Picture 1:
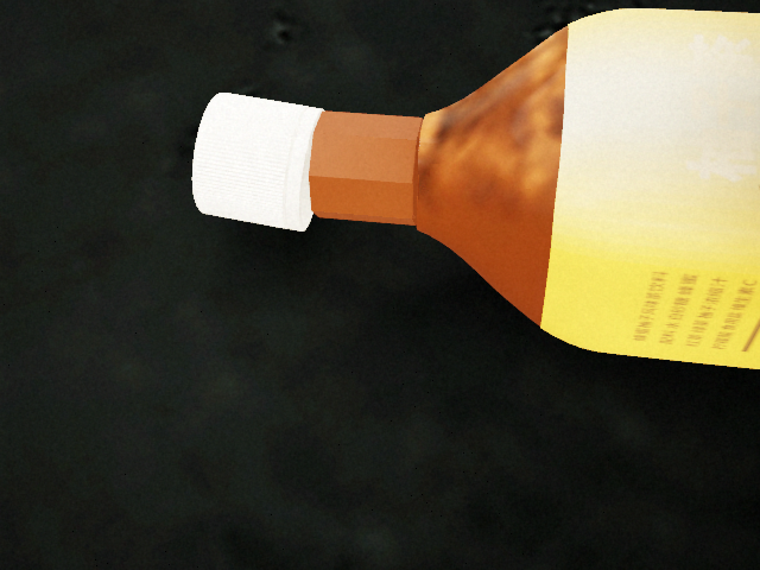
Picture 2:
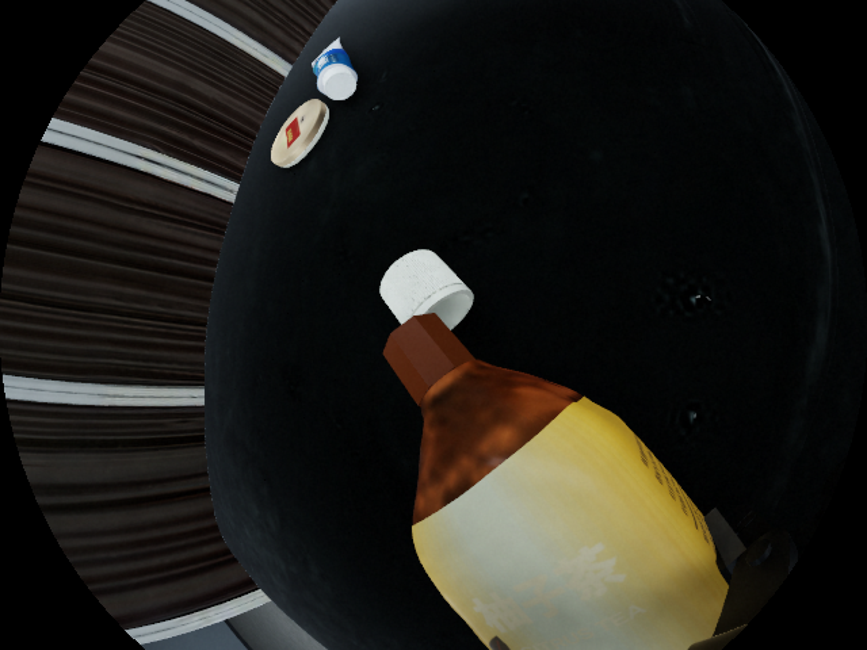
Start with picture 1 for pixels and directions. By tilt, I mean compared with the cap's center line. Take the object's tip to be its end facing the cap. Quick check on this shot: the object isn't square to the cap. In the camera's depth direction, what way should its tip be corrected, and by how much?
Toward the camera, 2.8°
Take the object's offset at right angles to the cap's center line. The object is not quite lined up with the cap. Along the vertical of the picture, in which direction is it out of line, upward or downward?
Upward
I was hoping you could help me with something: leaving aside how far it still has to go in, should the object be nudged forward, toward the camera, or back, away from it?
back
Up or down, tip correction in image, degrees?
Up 5.5°
